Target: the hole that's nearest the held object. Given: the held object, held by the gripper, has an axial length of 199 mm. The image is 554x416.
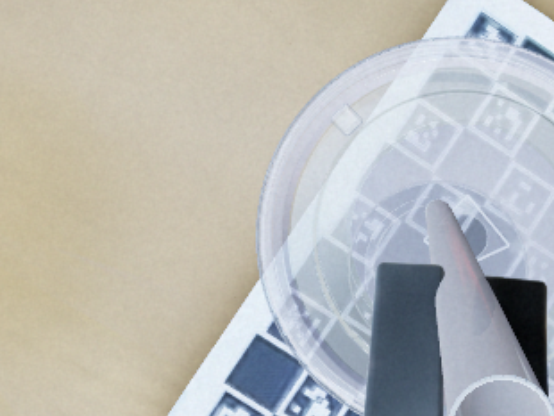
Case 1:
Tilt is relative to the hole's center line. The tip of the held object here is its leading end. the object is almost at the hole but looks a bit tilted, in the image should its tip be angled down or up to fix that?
its tip should be angled down.
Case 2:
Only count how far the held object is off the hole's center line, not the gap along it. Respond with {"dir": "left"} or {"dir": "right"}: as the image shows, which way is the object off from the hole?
{"dir": "left"}
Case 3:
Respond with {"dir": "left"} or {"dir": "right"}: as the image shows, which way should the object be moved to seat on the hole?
{"dir": "right"}
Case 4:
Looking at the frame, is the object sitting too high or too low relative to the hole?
Too high
